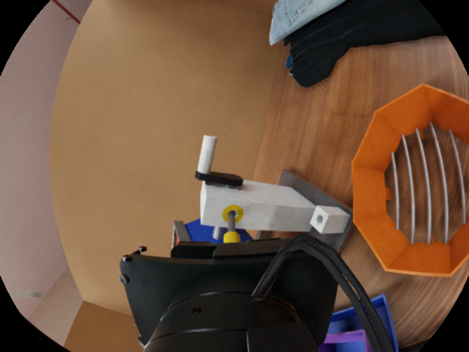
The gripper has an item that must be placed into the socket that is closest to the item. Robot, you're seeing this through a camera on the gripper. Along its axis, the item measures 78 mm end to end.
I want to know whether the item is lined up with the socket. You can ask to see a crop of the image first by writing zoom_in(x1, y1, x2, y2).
zoom_in(180, 150, 280, 250)
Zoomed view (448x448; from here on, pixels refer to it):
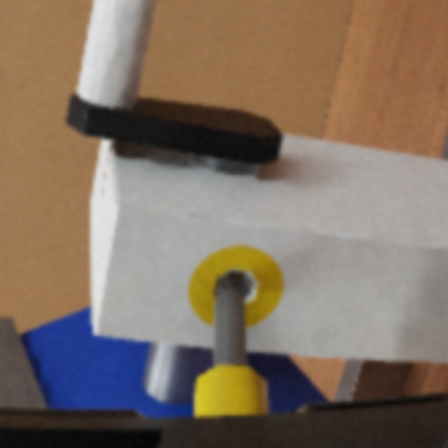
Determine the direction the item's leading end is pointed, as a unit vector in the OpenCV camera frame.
[-0.02, -0.44, 0.90]
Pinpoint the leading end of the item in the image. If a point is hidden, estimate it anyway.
(229, 292)
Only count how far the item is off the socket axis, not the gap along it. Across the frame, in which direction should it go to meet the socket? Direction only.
right
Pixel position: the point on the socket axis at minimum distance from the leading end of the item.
(237, 291)
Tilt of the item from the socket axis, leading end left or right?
right
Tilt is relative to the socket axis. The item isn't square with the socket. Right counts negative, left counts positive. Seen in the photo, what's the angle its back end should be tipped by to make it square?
-12°
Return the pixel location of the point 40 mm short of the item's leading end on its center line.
(230, 400)
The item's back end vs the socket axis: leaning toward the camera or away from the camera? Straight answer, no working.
away
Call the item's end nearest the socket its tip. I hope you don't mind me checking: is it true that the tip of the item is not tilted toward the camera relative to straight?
No
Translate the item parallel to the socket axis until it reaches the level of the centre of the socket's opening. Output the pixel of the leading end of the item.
(228, 289)
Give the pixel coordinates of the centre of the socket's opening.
(236, 289)
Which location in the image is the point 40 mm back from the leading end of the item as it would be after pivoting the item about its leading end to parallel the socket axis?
(259, 377)
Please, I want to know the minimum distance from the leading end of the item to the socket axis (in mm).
2.1 mm
